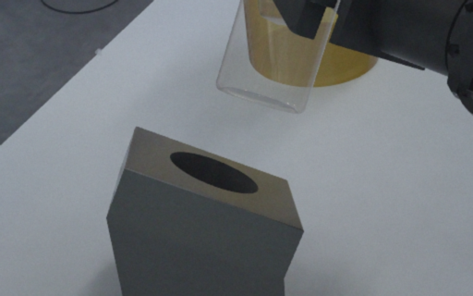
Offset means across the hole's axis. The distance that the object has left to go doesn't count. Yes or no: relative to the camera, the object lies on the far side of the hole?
Yes
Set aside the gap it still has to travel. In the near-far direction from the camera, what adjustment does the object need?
Move it nearer the camera.
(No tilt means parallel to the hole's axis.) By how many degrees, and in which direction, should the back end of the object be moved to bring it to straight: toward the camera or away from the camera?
5°, toward the camera
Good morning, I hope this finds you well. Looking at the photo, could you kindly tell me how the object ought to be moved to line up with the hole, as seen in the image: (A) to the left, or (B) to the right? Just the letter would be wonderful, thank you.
A
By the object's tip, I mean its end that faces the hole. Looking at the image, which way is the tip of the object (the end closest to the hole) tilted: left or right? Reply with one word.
right
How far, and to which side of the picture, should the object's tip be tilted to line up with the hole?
5° to the left
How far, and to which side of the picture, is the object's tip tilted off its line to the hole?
5° to the right
